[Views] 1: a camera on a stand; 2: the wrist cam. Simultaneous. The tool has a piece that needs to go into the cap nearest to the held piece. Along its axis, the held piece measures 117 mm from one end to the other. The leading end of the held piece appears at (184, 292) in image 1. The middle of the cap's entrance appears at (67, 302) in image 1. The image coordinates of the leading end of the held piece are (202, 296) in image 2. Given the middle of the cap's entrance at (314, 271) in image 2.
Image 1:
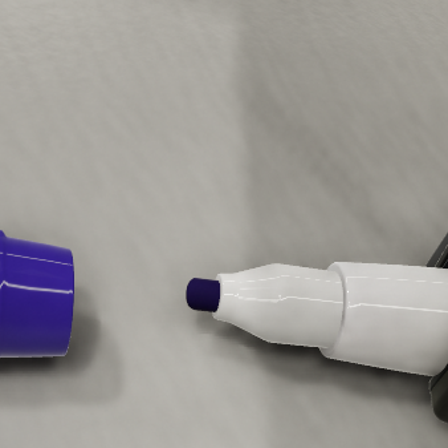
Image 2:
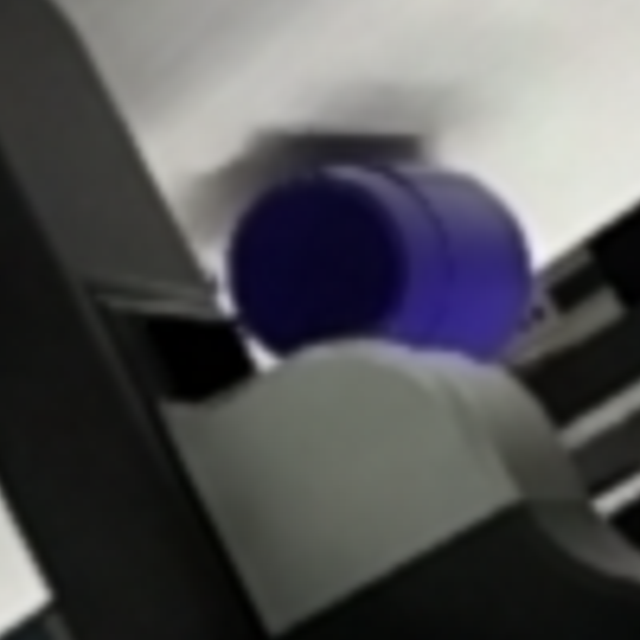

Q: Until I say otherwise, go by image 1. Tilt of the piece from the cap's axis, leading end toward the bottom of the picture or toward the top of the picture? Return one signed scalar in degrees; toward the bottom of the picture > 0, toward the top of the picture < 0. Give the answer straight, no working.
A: -1
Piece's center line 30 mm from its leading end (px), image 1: (383, 315)
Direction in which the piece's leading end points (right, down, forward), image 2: [0.38, -0.01, 0.92]
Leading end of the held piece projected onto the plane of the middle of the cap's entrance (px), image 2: (278, 297)
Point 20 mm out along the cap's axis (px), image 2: (214, 267)
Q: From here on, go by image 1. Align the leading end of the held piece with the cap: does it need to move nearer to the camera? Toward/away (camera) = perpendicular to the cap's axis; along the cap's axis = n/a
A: Yes
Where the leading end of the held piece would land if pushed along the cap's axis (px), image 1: (66, 280)
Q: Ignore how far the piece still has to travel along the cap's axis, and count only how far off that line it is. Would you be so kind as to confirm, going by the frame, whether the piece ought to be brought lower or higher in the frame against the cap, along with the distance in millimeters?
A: Lower, 2.9 mm
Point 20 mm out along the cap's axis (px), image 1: (222, 316)
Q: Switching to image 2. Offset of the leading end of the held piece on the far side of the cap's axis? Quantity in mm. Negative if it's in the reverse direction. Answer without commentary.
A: 2.8
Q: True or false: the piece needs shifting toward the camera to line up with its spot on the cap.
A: True
